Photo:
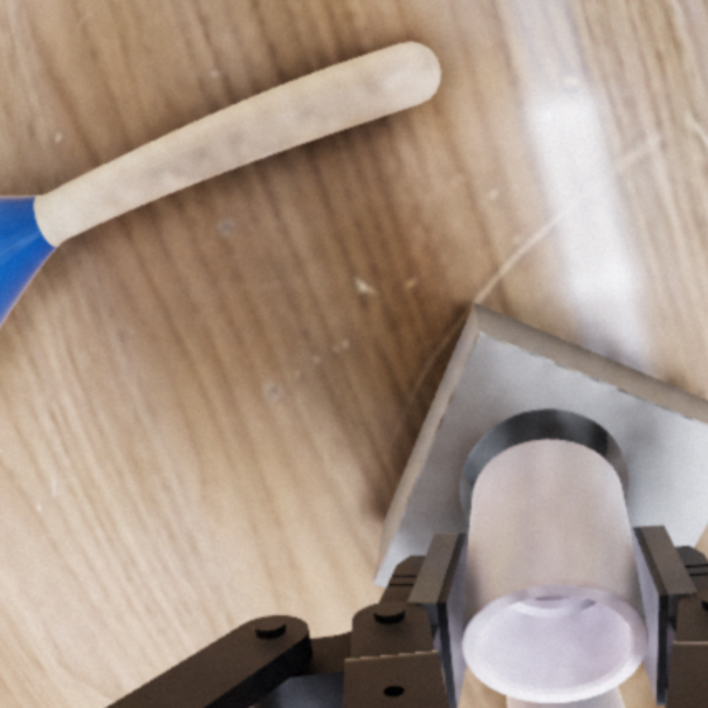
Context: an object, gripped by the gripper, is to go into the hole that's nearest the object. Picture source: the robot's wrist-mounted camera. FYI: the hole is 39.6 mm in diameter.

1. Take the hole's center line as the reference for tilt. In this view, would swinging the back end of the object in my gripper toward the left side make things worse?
Yes

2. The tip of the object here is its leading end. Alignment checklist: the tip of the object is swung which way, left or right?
right

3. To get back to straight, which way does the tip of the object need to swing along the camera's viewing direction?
Away from the camera

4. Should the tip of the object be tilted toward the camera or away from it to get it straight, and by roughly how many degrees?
Away from the camera, 11°

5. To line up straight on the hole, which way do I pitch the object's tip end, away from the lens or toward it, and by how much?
Away from the lens, 11°
